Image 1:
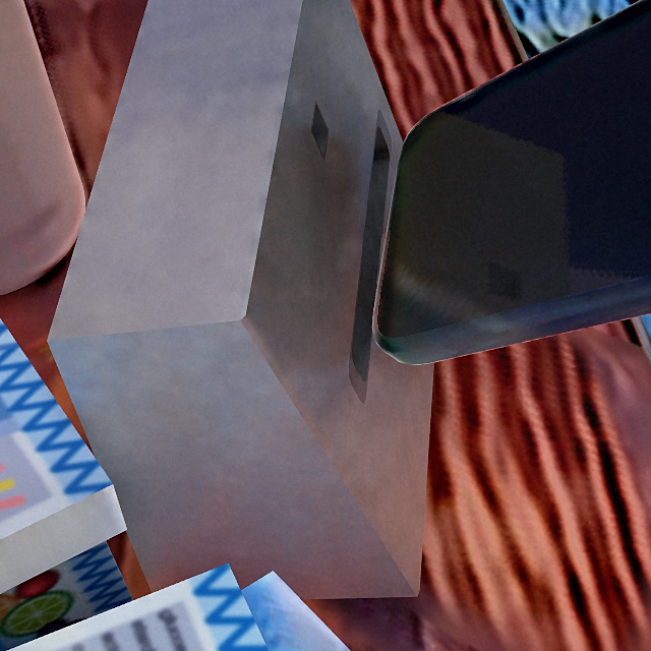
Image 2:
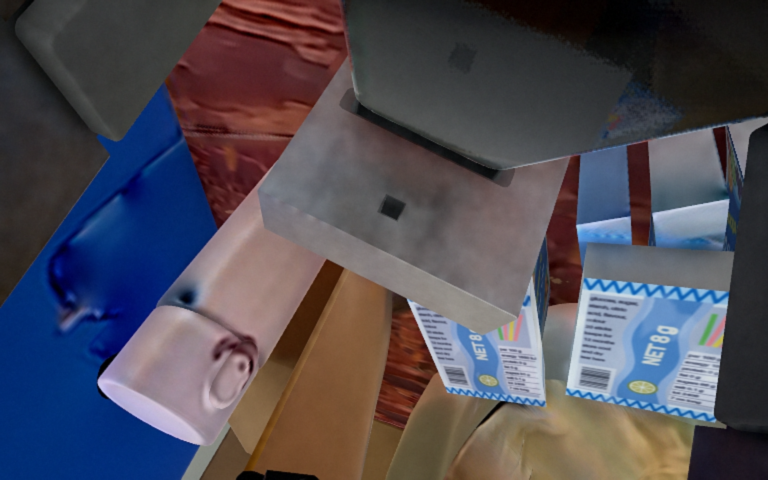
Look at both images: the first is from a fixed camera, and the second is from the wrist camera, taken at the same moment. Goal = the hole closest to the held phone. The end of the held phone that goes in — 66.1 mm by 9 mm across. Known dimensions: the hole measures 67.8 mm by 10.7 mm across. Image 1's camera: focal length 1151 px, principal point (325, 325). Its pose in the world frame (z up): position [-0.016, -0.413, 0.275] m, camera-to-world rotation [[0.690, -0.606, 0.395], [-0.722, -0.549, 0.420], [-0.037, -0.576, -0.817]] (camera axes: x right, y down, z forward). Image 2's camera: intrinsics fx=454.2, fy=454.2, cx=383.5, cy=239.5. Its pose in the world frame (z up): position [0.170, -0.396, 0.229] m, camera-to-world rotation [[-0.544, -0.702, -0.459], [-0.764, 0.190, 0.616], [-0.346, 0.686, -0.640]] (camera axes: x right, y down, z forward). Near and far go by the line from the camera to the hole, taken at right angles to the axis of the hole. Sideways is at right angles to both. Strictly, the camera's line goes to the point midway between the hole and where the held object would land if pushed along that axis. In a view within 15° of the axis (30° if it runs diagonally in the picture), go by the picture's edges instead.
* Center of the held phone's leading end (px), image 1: (395, 243)
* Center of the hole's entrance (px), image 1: (372, 246)
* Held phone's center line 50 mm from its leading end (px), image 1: (589, 166)
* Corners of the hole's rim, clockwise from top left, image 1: (377, 121), (389, 152), (365, 386), (350, 358)
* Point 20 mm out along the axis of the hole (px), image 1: (459, 235)
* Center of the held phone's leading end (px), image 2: (431, 129)
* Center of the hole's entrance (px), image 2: (427, 136)
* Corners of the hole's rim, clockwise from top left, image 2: (359, 91), (505, 163), (497, 182), (348, 109)
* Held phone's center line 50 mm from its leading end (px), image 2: (459, 95)
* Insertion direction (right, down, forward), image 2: [-0.17, 0.37, 0.92]
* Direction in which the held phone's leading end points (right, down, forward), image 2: [-0.06, -0.05, 1.00]
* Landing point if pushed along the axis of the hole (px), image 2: (428, 137)
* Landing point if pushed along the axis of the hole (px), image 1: (372, 246)

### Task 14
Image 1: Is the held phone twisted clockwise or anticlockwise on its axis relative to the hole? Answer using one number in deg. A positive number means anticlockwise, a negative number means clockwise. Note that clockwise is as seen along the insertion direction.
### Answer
2.2

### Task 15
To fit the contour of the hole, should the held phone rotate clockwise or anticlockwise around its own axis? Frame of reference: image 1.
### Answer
Clockwise

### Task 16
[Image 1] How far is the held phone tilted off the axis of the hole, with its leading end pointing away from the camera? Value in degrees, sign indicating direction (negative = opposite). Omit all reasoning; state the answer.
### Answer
22.2

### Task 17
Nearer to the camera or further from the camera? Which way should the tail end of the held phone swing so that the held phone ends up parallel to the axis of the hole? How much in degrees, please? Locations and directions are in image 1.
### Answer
Further, 22.2 deg

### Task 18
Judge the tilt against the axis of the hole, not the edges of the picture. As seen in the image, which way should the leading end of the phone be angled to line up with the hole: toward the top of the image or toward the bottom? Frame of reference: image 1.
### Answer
top

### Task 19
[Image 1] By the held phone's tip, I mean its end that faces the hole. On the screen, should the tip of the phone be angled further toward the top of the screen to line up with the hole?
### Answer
Yes
